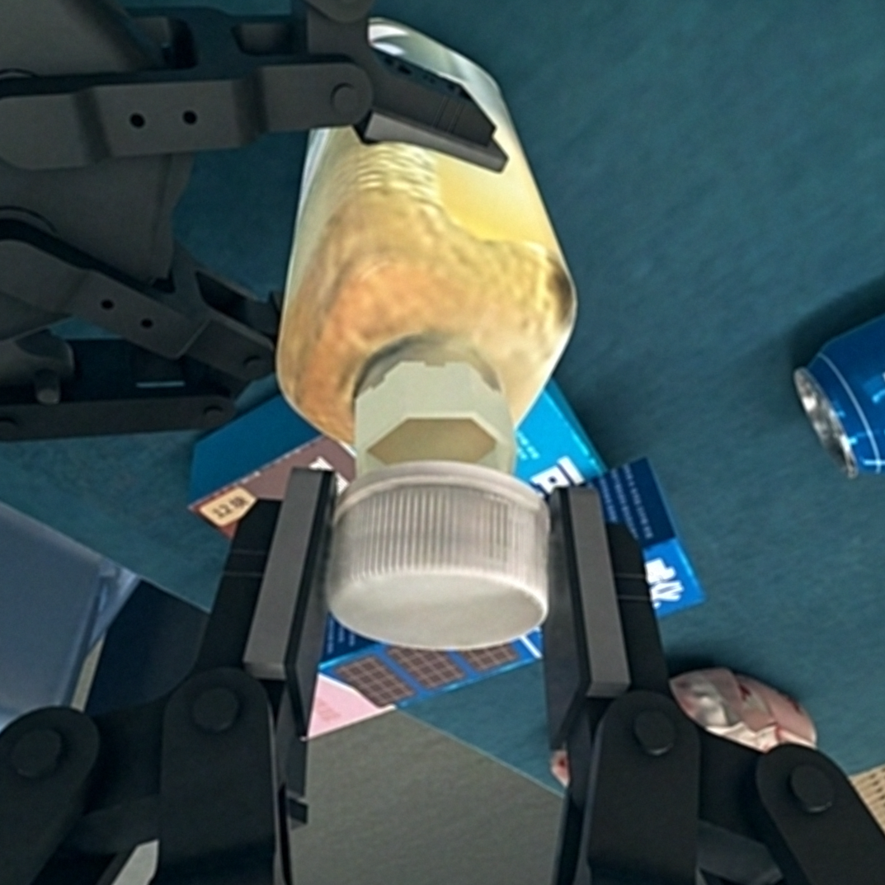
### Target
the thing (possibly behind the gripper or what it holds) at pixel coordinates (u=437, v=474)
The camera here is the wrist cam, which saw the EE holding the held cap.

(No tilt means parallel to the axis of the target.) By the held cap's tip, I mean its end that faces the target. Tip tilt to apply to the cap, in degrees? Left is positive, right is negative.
+7°
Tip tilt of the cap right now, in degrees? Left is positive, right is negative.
-7°
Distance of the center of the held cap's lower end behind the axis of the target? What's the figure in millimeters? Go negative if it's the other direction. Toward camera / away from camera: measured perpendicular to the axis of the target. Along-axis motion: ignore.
-0.3
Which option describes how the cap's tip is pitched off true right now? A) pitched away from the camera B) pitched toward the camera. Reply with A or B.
B
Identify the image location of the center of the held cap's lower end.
(441, 518)
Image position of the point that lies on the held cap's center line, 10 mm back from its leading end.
(439, 571)
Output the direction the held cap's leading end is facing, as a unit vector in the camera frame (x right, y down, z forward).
[0.02, -0.87, 0.49]
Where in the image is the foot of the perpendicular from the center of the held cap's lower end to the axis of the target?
(441, 519)
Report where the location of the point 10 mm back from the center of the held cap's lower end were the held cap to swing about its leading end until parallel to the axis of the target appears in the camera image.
(446, 563)
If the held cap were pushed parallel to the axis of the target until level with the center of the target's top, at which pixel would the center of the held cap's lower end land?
(436, 472)
